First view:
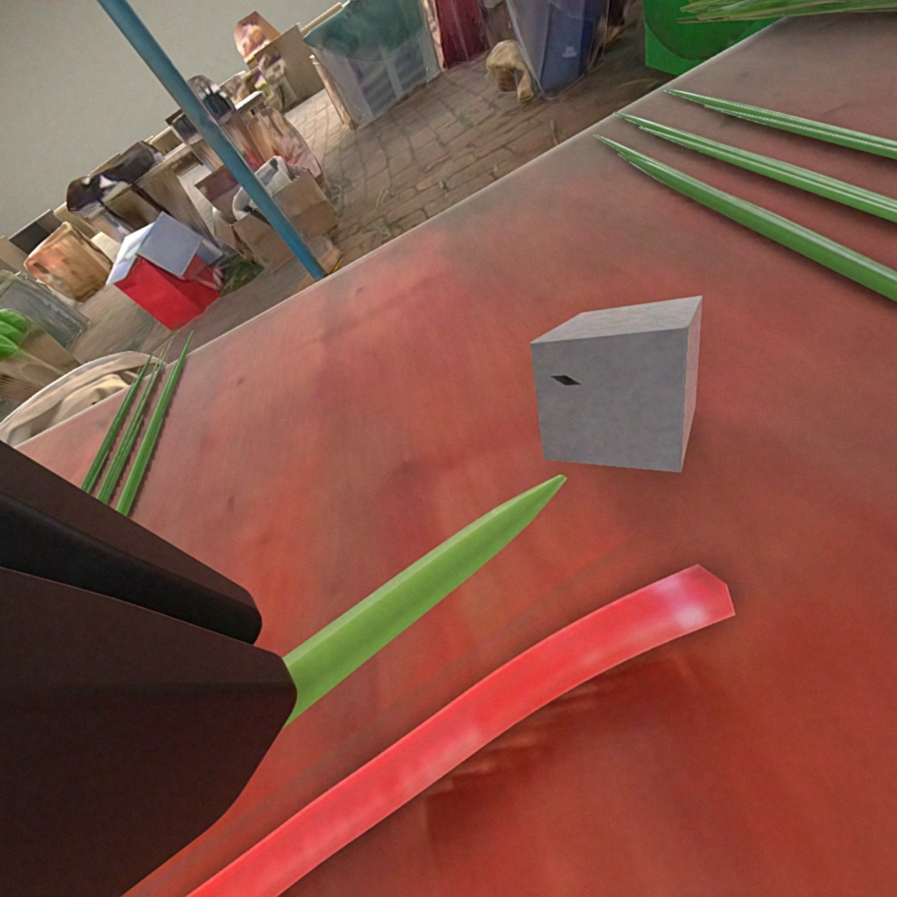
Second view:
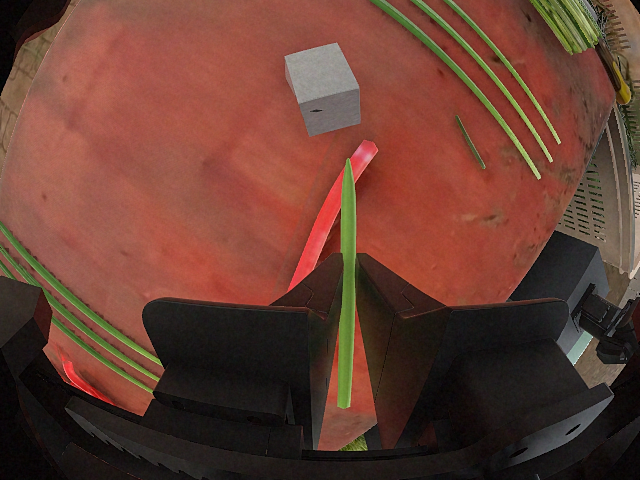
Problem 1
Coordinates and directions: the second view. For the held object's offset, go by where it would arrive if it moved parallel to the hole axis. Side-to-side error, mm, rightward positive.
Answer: 7.1 mm
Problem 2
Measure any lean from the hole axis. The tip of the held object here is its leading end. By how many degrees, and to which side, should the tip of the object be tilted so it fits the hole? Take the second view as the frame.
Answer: 15° to the left
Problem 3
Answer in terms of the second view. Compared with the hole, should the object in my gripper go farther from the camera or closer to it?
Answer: It should go closer to the camera.
